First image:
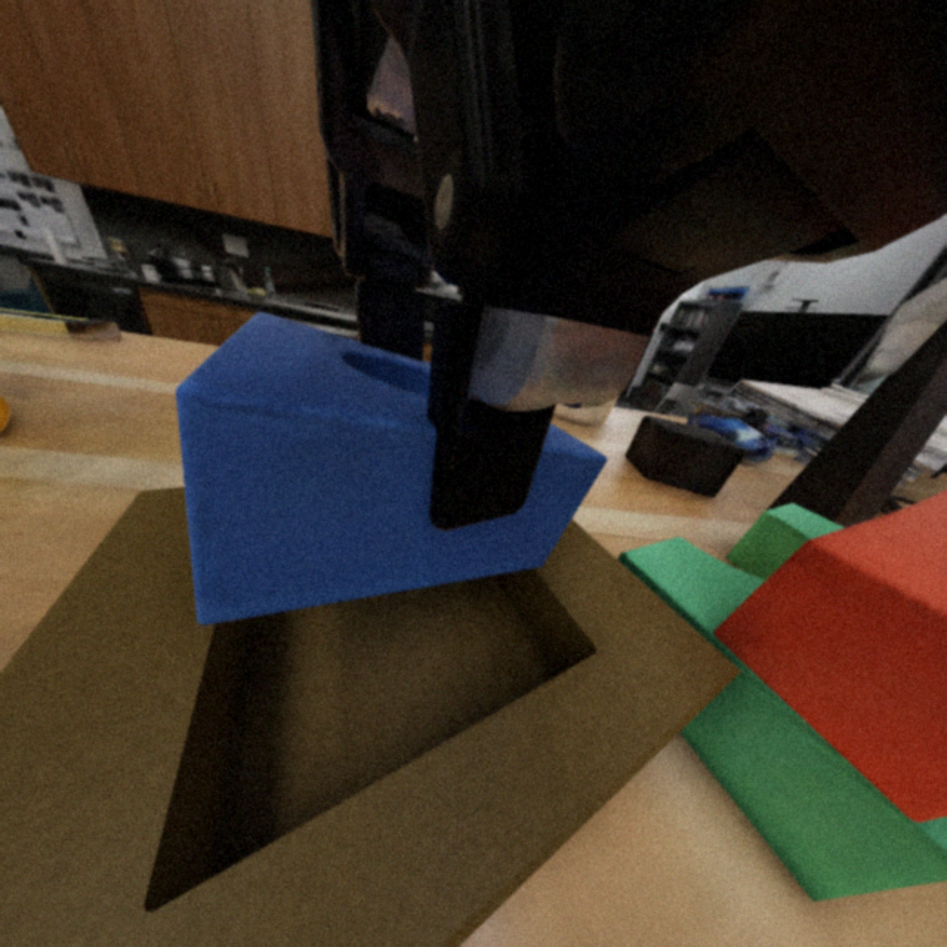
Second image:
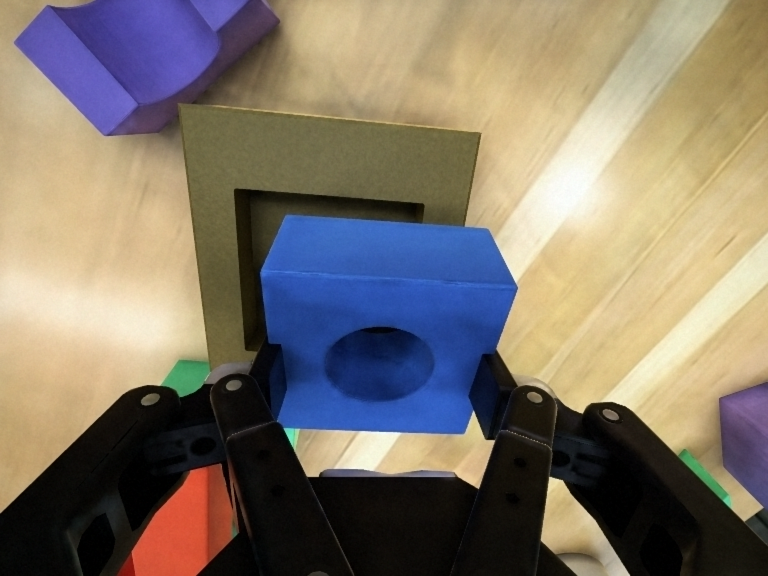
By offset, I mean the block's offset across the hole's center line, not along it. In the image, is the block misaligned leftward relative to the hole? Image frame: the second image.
No
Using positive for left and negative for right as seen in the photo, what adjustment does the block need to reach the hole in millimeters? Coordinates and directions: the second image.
+23 mm
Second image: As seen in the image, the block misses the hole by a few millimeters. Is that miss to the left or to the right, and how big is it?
To the right, 23 mm
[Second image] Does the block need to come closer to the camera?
Yes.
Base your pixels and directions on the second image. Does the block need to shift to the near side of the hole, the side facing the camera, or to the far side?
near
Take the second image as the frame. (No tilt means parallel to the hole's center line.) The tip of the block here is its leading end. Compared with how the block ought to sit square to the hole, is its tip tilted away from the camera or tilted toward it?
Toward it
